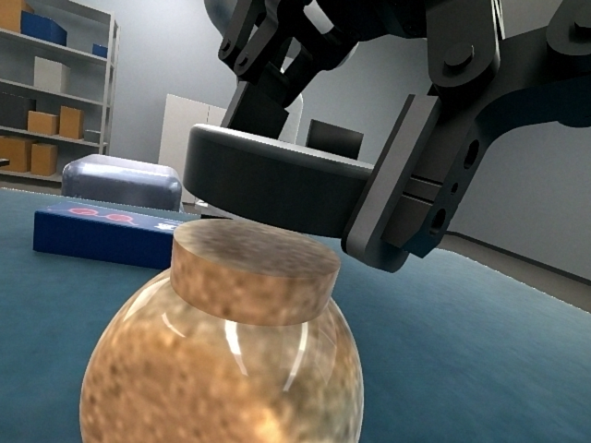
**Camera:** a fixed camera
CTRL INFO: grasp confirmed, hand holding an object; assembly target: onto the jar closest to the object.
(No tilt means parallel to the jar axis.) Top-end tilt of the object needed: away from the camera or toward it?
The top end needs tilting 3° away from the camera.
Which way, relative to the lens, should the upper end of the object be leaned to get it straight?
Away from the lens
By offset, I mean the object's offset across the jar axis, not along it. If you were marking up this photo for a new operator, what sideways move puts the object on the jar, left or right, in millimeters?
Left, 6.1 mm
